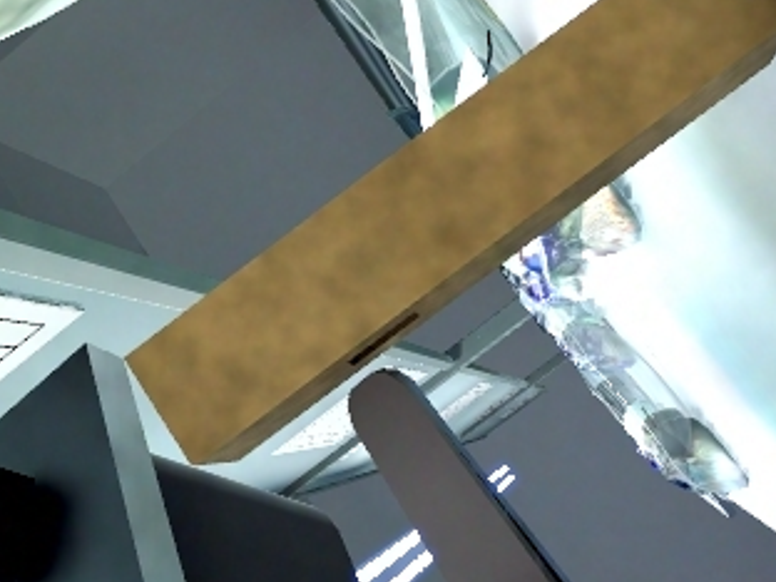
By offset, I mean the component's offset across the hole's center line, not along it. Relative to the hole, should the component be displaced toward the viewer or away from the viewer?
Away from the viewer
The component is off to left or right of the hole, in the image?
Left
